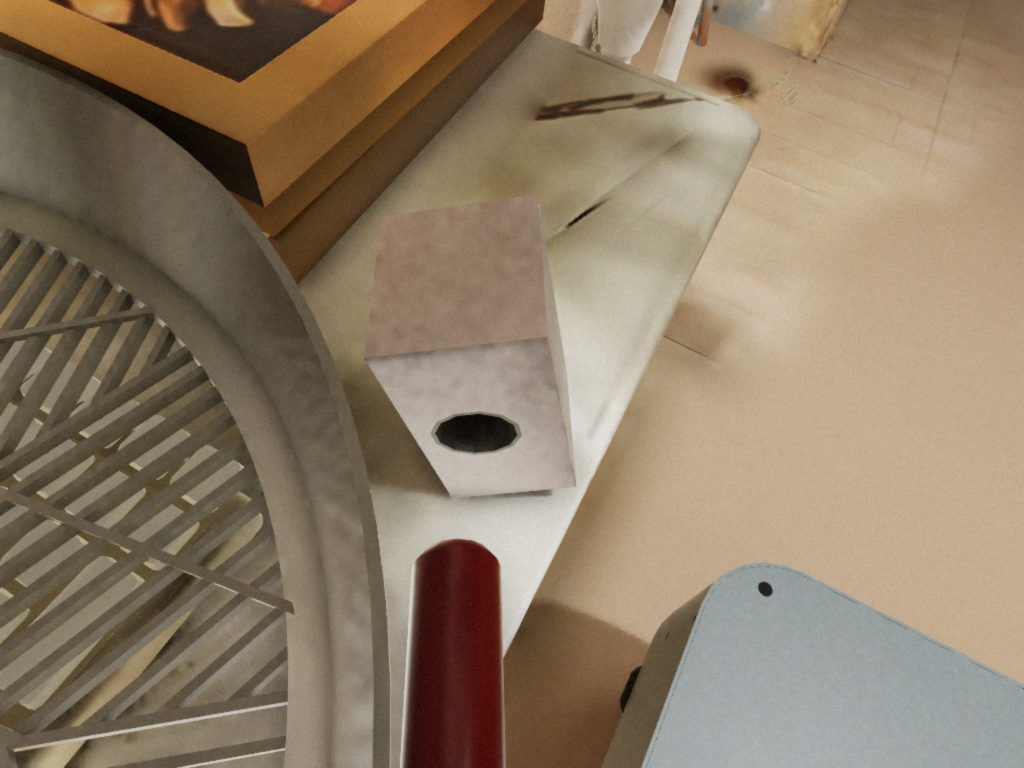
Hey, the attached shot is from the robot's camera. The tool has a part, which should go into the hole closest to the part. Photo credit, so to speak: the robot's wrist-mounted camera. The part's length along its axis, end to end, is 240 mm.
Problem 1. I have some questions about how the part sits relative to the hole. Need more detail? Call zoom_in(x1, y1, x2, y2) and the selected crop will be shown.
zoom_in(250, 198, 820, 768)
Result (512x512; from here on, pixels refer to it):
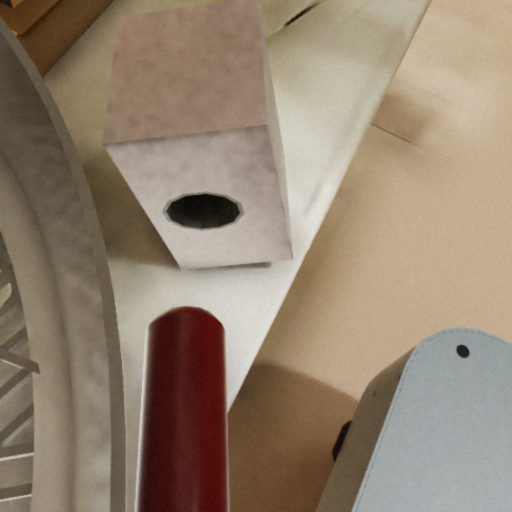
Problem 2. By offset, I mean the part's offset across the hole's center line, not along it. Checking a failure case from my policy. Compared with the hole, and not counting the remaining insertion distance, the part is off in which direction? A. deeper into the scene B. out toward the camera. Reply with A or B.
A
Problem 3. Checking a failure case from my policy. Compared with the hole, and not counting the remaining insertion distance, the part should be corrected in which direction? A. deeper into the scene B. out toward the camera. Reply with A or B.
B
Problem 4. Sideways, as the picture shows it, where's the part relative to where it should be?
Too far left
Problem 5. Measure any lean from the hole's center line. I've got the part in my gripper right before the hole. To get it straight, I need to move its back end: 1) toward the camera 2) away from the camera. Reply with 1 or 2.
2
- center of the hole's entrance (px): (203, 212)
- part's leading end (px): (185, 315)
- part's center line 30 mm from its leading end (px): (183, 438)
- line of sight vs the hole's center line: 62 deg
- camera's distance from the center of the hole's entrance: 16.8 cm
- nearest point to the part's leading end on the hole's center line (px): (202, 314)
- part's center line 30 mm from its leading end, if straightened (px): (183, 439)
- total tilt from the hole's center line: 3 deg
